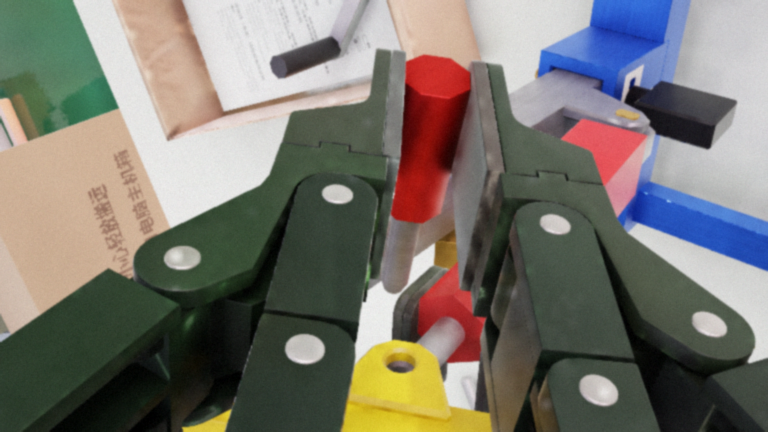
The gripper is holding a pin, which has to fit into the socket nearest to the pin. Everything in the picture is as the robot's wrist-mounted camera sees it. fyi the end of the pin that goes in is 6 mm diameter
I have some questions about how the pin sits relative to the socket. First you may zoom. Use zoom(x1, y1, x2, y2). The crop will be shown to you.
zoom(300, 122, 610, 432)
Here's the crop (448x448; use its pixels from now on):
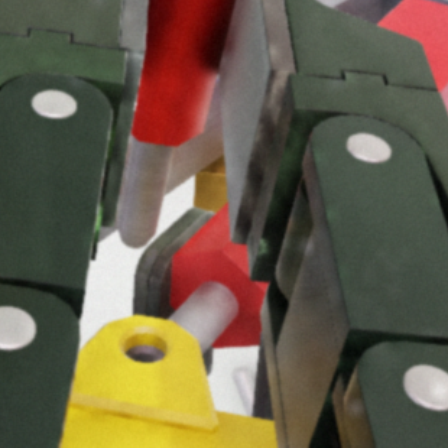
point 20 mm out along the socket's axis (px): (152, 231)
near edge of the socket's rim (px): (145, 360)
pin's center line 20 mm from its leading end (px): (153, 145)
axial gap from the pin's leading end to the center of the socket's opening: 8.4 mm
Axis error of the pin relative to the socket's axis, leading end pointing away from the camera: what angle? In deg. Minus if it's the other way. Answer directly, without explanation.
+14.3
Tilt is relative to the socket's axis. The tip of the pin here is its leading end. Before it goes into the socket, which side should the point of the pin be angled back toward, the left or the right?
It should be angled back toward the right.
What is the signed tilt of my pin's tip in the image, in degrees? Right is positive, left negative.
-5.7°
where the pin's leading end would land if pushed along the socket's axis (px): (132, 281)
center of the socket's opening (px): (145, 345)
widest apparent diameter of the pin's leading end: 35 px
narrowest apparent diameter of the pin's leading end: 27 px
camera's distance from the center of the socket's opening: 16.9 cm
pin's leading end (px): (134, 237)
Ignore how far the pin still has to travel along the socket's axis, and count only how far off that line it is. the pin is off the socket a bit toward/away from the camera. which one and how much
away, 14.7 mm
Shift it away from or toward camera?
Toward
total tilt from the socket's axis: 15.4°
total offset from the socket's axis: 14.9 mm
